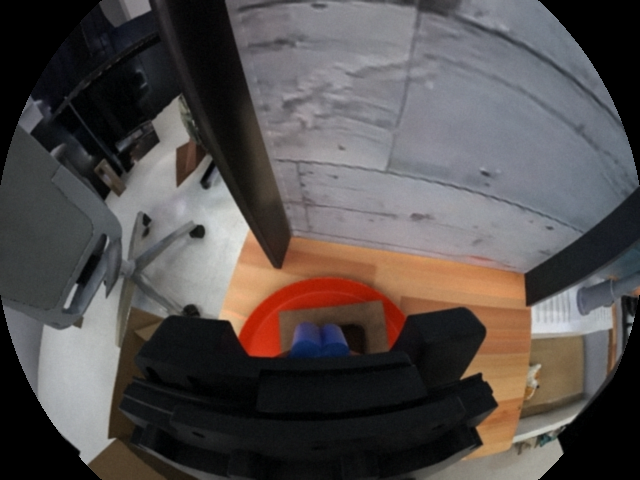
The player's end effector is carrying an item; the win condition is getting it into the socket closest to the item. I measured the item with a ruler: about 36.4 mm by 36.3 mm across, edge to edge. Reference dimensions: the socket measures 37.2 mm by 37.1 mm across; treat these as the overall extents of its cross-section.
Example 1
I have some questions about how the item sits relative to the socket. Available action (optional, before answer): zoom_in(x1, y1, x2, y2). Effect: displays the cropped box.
zoom_in(230, 250, 400, 420)
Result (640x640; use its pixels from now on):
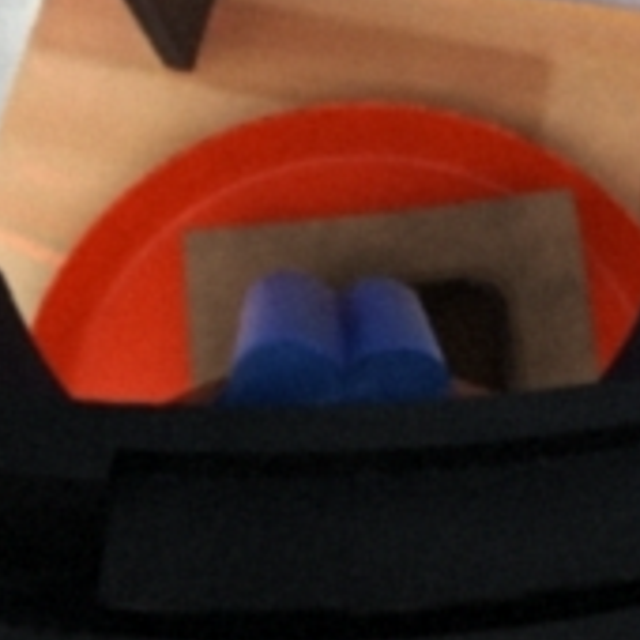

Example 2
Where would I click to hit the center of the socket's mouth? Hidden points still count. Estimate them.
(432,360)

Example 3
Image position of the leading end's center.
(329,355)

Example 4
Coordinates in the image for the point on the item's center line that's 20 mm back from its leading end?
(332,395)

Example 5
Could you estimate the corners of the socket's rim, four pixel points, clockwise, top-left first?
(343,290), (503,271), (522,427), (358,447)

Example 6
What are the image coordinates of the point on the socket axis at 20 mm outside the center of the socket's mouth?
(435,362)

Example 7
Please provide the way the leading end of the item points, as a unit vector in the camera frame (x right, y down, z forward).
[-0.04, 0.08, 1.00]

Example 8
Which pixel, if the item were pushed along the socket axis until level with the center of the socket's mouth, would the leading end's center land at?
(336,354)

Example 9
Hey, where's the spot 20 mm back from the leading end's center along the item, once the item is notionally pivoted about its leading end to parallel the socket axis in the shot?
(319,356)

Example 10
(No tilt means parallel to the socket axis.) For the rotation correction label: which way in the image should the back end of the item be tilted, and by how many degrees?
Left, 6°

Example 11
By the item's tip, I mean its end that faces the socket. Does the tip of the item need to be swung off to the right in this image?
Yes.

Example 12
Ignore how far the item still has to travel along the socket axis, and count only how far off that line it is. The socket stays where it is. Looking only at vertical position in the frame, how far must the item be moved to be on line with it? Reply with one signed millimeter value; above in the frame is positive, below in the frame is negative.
-1.7 mm

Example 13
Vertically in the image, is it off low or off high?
High

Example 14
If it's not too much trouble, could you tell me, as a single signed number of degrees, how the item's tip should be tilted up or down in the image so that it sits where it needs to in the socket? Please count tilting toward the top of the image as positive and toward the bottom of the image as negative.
-22°

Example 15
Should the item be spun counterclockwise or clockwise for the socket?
Counterclockwise

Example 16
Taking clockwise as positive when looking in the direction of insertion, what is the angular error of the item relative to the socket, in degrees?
11°
